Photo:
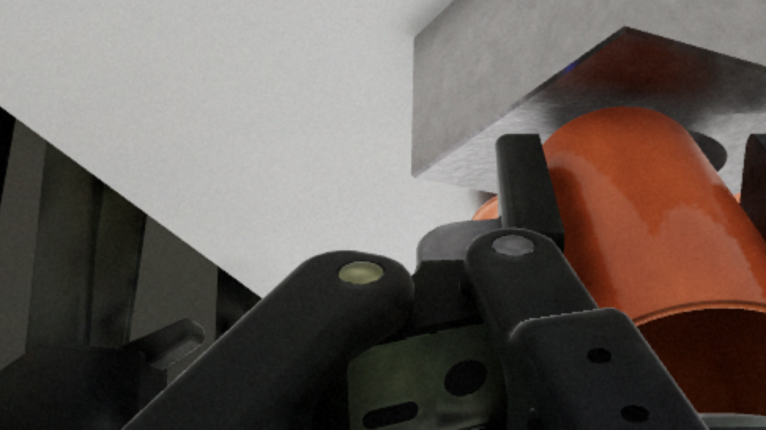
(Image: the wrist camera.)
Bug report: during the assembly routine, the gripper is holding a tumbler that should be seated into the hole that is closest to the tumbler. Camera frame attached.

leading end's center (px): [612, 177]
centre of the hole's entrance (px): [628, 164]
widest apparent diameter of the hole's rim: 196 px
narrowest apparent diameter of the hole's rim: 69 px
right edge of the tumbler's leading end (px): [699, 163]
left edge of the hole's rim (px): [532, 169]
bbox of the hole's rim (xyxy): [531, 125, 727, 196]
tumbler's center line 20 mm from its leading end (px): [638, 253]
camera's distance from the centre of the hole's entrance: 20.5 cm
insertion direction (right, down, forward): [0.01, -0.93, 0.38]
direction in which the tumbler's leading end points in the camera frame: [-0.08, -0.57, 0.82]
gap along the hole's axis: 9 mm
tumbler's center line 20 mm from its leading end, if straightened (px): [618, 290]
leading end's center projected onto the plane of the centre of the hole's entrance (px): [609, 128]
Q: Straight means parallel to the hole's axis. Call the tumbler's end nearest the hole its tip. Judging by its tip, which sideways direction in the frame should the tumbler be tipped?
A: Right
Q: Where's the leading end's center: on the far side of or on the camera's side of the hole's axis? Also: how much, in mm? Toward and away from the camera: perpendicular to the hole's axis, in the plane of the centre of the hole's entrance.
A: 18 mm to the camera's side
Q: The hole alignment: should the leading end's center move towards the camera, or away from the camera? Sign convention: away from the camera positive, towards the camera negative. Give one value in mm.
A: 18
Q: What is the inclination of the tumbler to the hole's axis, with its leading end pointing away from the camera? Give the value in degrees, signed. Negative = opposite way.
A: 32
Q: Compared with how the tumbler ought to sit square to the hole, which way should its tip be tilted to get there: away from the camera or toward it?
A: Toward it
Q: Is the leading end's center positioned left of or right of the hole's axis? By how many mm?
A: 3 mm left
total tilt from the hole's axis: 33 deg
